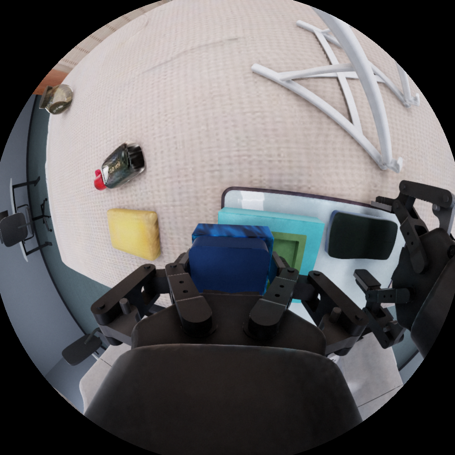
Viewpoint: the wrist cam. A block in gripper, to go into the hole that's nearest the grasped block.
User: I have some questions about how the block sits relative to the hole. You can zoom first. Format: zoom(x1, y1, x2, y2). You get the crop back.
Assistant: zoom(160, 170, 340, 350)
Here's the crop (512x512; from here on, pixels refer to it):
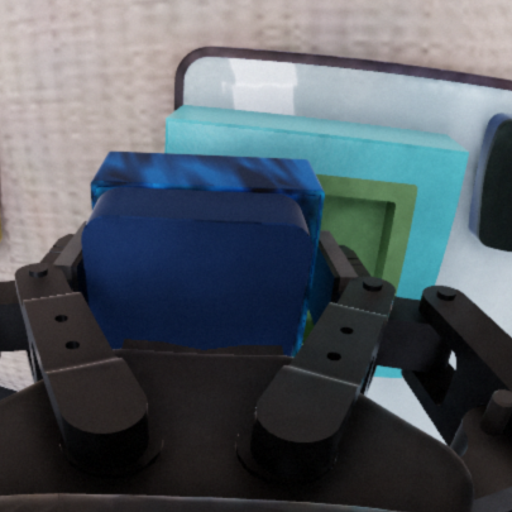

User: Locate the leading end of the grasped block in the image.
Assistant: [208, 241]

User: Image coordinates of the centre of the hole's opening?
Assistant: [296, 274]

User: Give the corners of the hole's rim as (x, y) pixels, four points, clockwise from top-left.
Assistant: [212, 181], [402, 203], [363, 349], [201, 329]

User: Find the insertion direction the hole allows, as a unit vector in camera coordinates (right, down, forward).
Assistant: [0.21, -0.29, 0.93]

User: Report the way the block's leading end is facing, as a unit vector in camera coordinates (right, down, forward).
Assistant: [0.04, -0.38, 0.93]

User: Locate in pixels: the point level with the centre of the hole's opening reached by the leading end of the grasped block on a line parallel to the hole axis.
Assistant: [216, 221]

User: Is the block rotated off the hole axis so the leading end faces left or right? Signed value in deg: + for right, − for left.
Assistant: -10

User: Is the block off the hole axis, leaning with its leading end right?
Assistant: No

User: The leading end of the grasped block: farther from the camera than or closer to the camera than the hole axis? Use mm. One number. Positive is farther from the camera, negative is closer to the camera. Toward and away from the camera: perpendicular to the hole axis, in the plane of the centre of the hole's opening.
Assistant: -16.7

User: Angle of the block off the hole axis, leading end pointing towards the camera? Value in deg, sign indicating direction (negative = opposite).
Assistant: 4

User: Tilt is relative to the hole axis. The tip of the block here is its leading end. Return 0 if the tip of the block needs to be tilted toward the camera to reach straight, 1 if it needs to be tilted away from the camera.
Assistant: 1

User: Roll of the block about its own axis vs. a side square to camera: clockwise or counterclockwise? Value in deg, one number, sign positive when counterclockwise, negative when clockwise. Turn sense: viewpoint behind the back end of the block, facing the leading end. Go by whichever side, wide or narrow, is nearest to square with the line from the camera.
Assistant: -2
